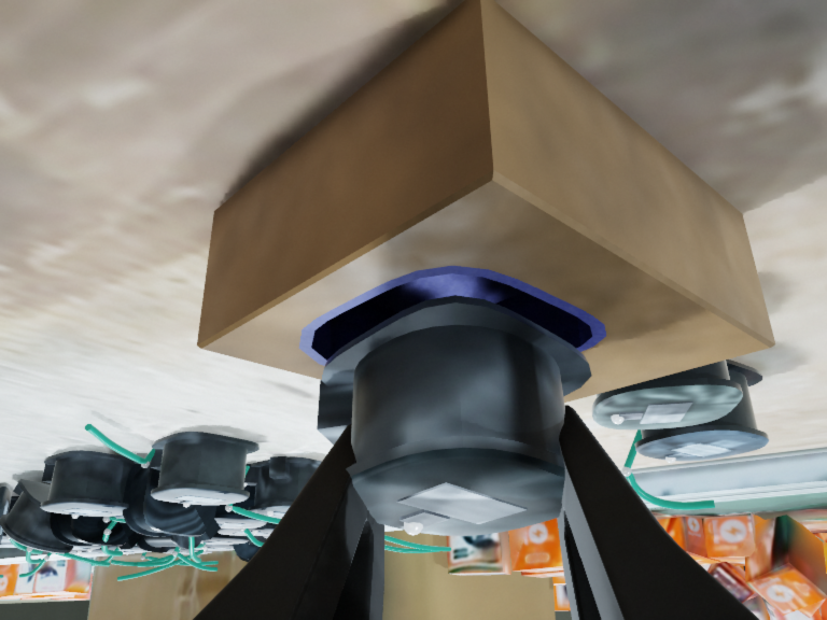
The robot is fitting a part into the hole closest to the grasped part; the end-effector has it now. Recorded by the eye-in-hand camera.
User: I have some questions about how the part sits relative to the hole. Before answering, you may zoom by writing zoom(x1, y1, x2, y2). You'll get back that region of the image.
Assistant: zoom(190, 80, 660, 550)
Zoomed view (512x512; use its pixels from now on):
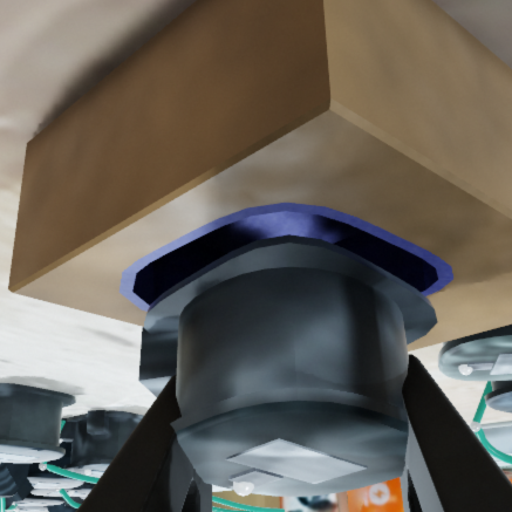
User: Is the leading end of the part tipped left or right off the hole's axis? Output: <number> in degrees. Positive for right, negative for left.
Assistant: 0
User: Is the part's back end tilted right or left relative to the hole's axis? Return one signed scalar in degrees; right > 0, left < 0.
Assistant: 0
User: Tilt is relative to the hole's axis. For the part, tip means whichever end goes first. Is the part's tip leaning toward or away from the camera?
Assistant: It's leaning away from the camera.
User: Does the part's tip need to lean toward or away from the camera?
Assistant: It needs to lean toward the camera.
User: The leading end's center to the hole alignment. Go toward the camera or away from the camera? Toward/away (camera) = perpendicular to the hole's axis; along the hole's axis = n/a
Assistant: Toward
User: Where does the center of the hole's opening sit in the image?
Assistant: (277, 285)
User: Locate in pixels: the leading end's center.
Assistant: (281, 319)
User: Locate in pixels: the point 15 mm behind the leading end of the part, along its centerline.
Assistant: (286, 418)
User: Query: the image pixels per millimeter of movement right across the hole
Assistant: 7.0
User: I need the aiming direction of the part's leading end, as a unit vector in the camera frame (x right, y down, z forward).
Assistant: [-0.01, -0.84, 0.55]
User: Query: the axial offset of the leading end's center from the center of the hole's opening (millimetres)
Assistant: 3.9
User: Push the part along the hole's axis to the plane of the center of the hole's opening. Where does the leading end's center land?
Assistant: (280, 294)
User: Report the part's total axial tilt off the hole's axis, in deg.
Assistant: 9
